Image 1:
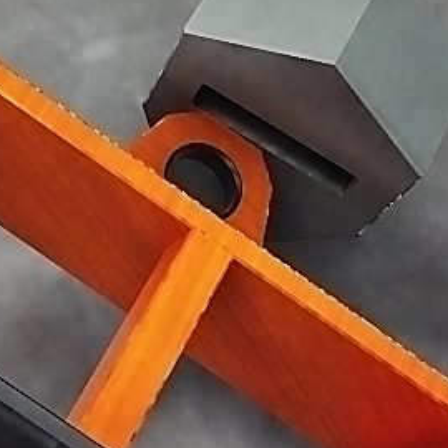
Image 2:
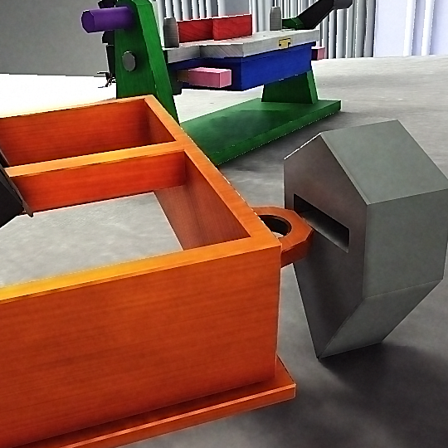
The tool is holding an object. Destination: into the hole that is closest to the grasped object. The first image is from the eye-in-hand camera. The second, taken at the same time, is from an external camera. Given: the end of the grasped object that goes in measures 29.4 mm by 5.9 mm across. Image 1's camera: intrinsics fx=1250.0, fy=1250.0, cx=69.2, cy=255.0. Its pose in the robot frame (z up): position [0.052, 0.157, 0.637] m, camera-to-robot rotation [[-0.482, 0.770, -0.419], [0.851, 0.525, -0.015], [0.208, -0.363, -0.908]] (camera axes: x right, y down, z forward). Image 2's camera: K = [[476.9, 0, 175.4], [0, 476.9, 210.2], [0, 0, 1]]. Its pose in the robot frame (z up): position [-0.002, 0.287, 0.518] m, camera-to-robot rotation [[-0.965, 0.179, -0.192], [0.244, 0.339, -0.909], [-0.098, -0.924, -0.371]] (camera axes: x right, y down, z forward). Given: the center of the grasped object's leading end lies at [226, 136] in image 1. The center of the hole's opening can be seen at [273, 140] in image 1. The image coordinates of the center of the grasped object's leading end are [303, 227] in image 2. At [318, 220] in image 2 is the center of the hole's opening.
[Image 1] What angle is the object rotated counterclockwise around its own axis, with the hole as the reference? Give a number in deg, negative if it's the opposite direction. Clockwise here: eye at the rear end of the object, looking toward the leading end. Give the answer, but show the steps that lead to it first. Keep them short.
Across its leading end, its midline runs from [191, 111] to [261, 161]
Matched to the hole, that would run from [189, 113] to [264, 159]
So it's rolled about 7° clockwise
=> -7
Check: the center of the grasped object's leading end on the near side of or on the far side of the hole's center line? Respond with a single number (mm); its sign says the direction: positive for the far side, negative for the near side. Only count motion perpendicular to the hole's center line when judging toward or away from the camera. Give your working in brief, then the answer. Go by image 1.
Image 1: leading end at [226, 136], hole at [273, 140]
Image 2: leading end at [303, 227], hole at [318, 220]
Let g be the gap along the axis, d the offset away from image 1's camera, and s the offset to the right in image 1
s ≈ -7.2 mm
In image 1 it looks 3.2 mm out along the axis: 0.83 g + 0.56 d + 0.01 s = 3.2
In image 2 it looks 1.1 mm across the axis (down is positive): 0.92 d + 0.39 s = 1.1
Solving: g = 1.1 mm, d = 4.2 mm
=> 4.2
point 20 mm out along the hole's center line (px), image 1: [222, 230]
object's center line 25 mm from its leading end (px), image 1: [161, 247]
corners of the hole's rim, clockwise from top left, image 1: [202, 82], [359, 179], [342, 196], [190, 103]
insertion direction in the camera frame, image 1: [0.48, -0.77, 0.42]
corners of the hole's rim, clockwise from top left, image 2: [293, 193], [349, 229], [348, 253], [293, 213]
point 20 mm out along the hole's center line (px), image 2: [254, 233]
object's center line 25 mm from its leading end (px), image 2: [226, 243]
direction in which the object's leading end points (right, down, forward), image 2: [0.96, -0.18, 0.19]
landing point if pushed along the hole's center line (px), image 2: [306, 226]
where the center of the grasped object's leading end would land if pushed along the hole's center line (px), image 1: [229, 131]
